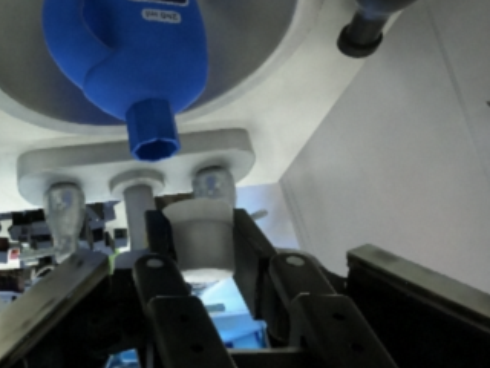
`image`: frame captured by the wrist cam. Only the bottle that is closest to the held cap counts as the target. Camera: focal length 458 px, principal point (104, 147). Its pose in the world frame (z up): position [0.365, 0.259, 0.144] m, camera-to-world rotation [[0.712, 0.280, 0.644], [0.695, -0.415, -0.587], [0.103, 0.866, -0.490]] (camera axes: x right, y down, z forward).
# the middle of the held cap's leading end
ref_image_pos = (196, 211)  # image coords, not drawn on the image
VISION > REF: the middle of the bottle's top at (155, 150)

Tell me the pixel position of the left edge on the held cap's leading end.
(161, 214)
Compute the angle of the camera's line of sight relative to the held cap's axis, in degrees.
69
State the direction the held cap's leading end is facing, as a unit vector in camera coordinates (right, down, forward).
[0.00, -0.87, 0.49]
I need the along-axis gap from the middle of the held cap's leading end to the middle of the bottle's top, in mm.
29.1
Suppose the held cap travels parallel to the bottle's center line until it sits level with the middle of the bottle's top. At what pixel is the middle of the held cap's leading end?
(181, 142)
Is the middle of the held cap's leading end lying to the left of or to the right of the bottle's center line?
Right
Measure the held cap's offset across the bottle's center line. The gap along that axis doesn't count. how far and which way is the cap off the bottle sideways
10.5 mm right
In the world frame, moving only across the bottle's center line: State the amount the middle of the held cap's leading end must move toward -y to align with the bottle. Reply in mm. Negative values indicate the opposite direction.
+10.4
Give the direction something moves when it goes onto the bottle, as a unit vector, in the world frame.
[0.00, 0.00, -1.00]
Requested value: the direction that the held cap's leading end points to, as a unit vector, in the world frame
[0.07, 0.08, -0.99]
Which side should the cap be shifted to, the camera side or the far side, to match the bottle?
The far side, 3.0 mm.
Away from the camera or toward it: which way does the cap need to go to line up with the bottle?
away
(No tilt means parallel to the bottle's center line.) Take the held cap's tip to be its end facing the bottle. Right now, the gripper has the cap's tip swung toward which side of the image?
Right
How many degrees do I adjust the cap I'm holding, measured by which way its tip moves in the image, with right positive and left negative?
-6°
